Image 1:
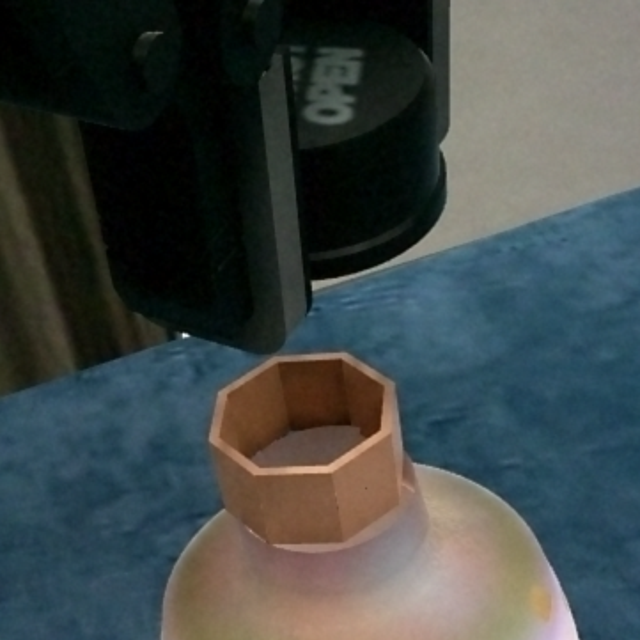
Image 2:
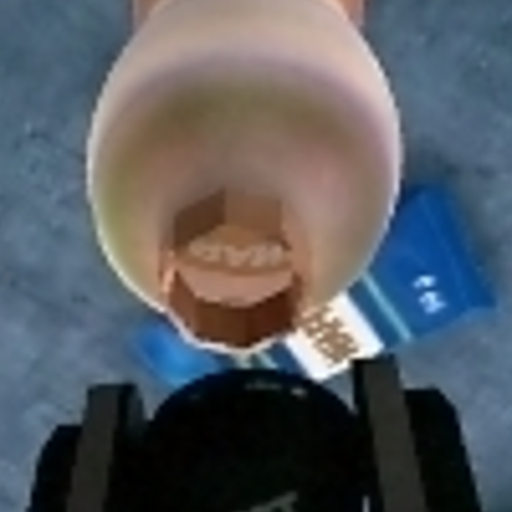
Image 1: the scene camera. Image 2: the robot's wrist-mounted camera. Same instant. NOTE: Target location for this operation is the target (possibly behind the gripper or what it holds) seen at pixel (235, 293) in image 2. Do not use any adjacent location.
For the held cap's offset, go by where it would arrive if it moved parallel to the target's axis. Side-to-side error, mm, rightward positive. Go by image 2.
2.6 mm
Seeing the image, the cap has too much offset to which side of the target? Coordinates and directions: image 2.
The right
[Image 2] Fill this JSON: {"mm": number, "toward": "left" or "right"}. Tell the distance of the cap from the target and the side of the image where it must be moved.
{"mm": 2.6, "toward": "left"}
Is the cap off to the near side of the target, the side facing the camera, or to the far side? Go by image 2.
far
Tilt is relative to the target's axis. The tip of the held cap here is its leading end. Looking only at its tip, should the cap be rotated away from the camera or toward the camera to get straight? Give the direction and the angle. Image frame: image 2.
Away from the camera, 4°
